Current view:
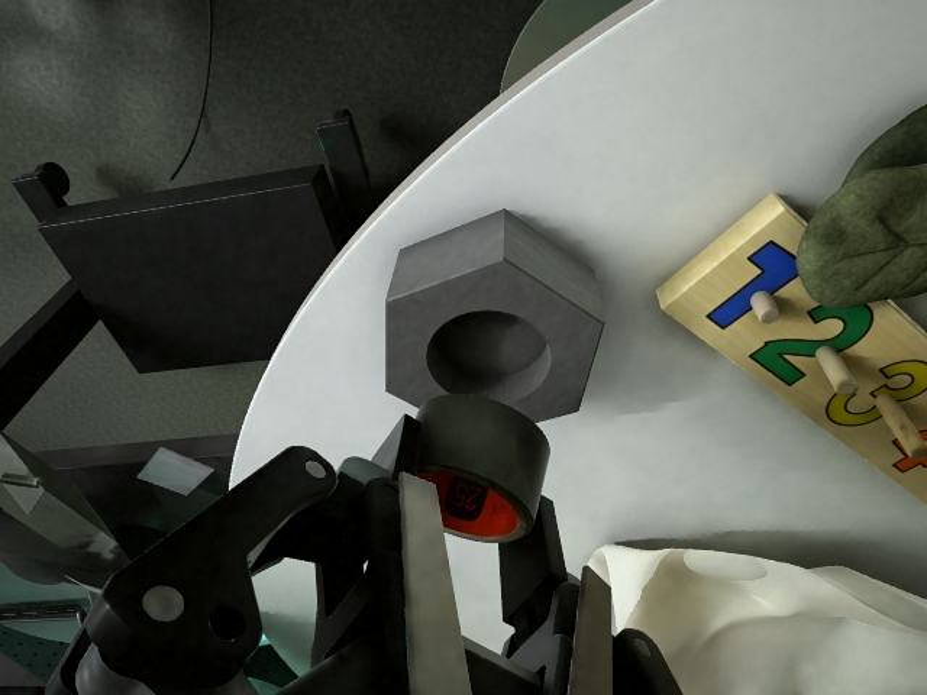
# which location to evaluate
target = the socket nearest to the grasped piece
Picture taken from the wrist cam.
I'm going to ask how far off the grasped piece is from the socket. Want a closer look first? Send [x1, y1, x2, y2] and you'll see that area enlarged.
[330, 220, 660, 550]
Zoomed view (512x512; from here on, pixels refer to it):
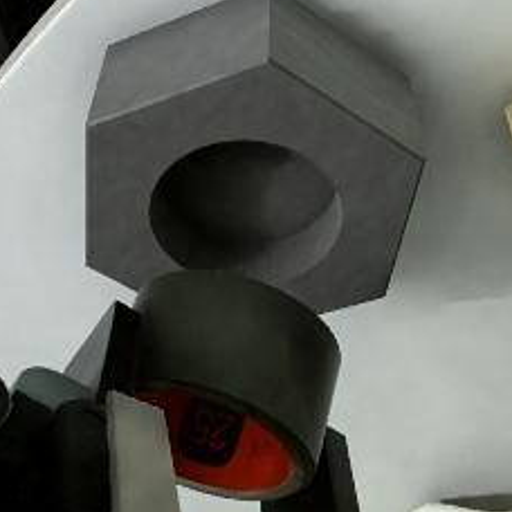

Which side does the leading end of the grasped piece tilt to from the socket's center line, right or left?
right

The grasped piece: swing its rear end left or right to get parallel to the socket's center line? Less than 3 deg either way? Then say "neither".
right

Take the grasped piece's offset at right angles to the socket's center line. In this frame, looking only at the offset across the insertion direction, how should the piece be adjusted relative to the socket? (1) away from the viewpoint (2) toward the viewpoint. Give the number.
2

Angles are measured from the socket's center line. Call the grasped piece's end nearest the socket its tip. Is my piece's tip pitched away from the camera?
No.

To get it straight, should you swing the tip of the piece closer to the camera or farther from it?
farther

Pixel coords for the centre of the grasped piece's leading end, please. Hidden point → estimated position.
[235, 336]

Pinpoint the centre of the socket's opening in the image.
[244, 217]

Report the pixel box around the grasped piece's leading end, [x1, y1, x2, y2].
[134, 267, 341, 396]

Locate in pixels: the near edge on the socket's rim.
[248, 139]

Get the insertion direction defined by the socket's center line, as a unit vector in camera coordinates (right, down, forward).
[0.06, -0.64, 0.77]

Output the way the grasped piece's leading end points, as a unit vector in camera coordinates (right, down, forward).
[0.29, -0.72, 0.63]

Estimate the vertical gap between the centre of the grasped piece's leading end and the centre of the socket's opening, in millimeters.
35.9

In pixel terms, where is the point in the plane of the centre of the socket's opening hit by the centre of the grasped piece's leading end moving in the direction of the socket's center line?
[241, 225]

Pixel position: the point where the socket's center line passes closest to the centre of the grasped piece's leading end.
[239, 328]

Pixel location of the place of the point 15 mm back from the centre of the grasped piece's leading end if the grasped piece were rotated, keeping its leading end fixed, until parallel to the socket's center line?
[232, 392]
